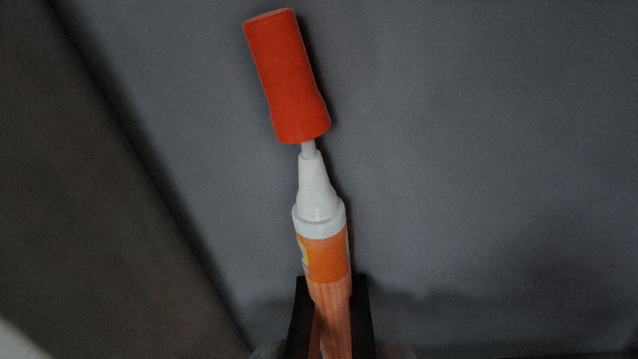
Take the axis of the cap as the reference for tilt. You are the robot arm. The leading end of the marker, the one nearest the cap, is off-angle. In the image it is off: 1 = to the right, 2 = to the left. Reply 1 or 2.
1
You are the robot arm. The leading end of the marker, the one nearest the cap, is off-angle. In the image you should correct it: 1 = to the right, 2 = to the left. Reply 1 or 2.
2
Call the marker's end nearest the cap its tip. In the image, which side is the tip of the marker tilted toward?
Right
